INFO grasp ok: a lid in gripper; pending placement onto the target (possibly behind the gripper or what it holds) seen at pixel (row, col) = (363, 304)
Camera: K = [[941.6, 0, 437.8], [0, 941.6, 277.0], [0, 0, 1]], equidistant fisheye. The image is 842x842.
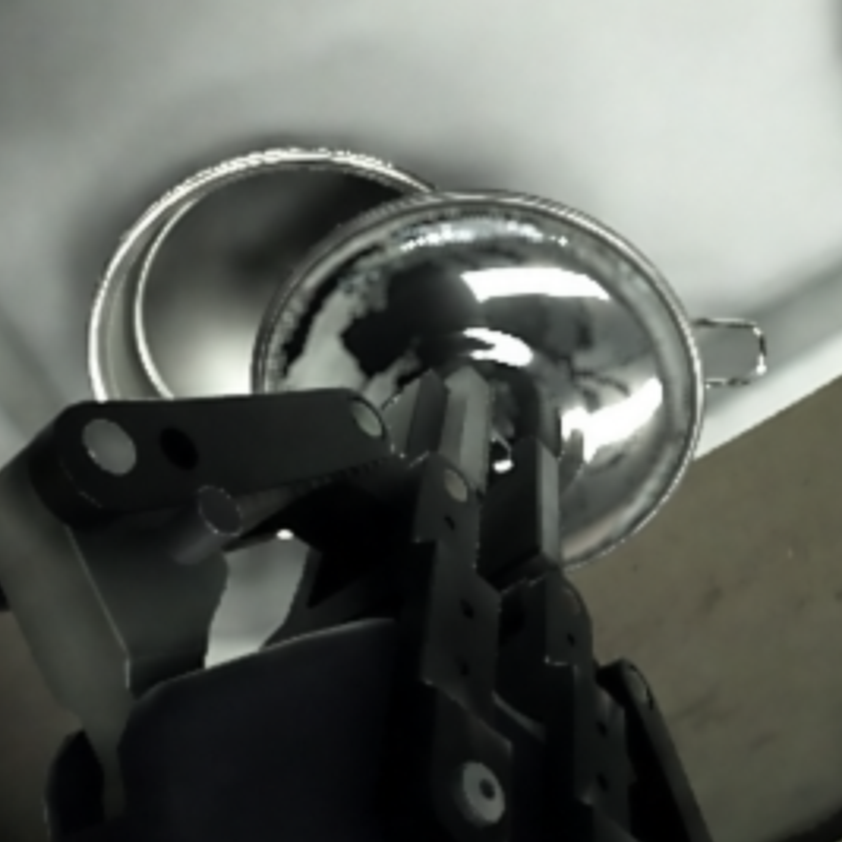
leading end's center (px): (475, 408)
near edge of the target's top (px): (240, 156)
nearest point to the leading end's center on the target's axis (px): (311, 416)
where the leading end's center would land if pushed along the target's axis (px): (453, 357)

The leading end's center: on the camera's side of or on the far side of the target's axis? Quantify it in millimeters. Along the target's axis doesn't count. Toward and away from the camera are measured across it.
8.8 mm to the far side

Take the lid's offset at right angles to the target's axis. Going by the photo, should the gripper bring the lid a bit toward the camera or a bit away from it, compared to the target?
A bit toward the camera, 8.8 mm.

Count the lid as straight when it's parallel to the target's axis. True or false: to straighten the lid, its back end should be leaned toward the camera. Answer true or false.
false

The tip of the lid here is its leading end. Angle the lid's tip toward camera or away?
toward

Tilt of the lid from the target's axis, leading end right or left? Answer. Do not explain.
right

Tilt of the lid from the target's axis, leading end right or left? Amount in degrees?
15° right
